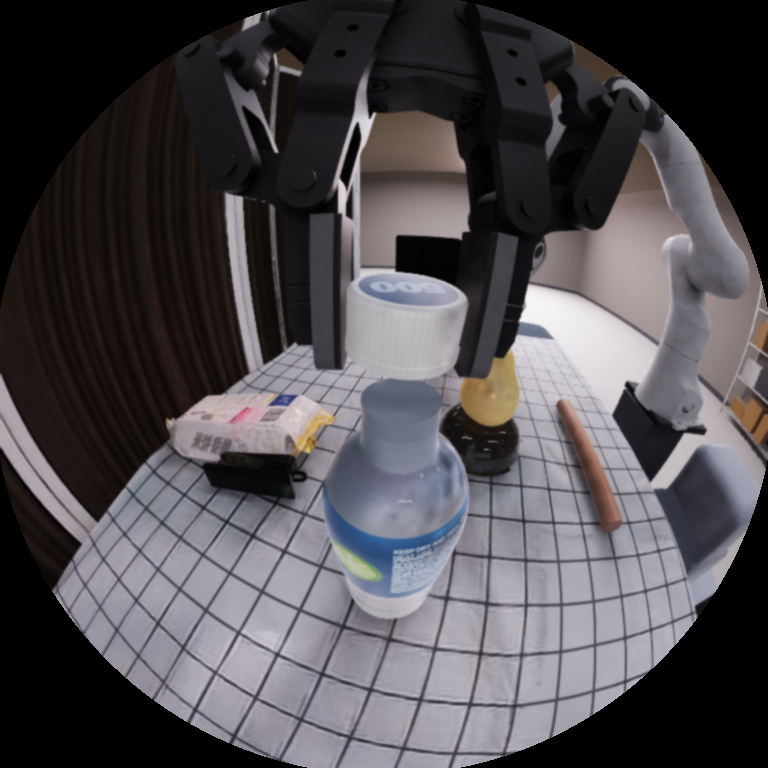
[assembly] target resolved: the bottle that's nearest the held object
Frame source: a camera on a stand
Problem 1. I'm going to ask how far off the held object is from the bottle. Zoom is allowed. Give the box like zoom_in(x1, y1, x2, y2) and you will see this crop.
zoom_in(320, 270, 530, 480)
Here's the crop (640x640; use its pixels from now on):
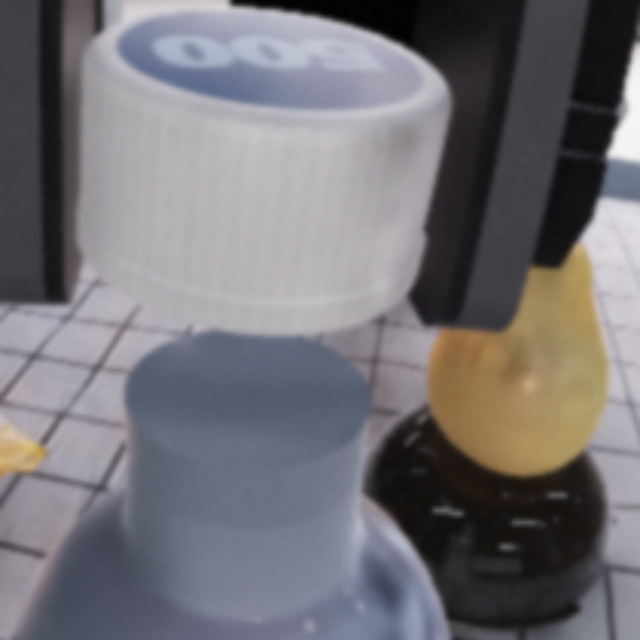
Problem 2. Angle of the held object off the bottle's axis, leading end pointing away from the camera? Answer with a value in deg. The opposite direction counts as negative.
7
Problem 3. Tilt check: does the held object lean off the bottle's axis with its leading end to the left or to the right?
Left
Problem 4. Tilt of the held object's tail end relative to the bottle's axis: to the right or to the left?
Right
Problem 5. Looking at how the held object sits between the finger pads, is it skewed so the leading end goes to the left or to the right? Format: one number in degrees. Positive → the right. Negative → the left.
0
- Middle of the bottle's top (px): (248, 389)
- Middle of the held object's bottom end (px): (248, 231)
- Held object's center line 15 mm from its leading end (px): (268, 75)
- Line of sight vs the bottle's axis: 56°
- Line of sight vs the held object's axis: 60°
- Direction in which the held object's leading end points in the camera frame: [-0.07, 0.78, 0.62]
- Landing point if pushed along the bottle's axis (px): (242, 388)
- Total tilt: 8°
